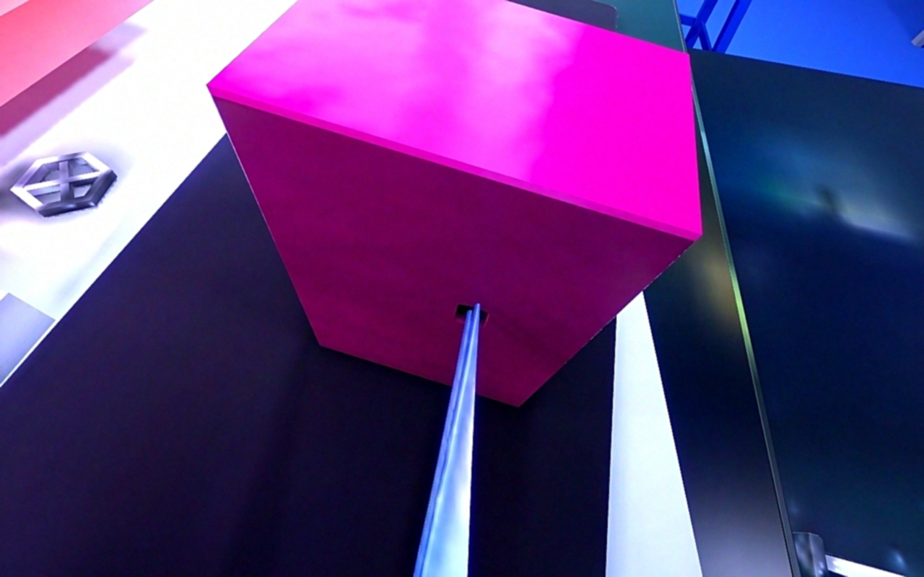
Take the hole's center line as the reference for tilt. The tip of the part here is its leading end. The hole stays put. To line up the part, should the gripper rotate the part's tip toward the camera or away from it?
Rotate the tip 5° away from the camera.
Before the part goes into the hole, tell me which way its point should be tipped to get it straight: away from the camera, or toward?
Away
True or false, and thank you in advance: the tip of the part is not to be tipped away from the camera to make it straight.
False
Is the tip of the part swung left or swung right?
It's swung left.
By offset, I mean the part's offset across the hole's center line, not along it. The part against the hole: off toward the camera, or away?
toward the camera
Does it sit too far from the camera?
No.
